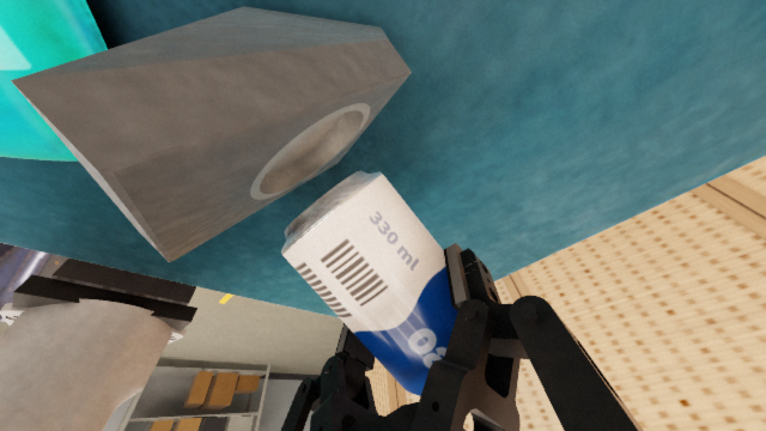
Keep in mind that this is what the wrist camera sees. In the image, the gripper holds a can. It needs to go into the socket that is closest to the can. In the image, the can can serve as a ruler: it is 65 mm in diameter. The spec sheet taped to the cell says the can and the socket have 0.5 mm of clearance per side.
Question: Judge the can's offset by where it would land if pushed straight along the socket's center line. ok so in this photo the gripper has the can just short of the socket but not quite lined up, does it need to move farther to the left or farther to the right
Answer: farther to the right

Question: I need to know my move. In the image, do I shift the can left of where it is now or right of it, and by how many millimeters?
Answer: Right of it, 11.6 mm

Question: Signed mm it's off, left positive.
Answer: 11.6 mm
